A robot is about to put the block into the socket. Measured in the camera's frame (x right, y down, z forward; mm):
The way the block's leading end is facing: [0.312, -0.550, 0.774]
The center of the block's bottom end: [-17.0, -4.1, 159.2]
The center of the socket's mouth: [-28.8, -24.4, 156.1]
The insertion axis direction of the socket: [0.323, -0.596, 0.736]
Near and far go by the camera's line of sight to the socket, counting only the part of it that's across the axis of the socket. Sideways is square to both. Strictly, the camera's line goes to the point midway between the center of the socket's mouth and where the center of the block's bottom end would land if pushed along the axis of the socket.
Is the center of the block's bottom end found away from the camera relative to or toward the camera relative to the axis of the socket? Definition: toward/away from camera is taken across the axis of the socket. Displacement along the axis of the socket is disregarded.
Away
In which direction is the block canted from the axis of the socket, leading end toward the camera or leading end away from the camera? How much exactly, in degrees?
Away, 3°
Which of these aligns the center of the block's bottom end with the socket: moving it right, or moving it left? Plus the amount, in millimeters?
Left, 22.2 mm
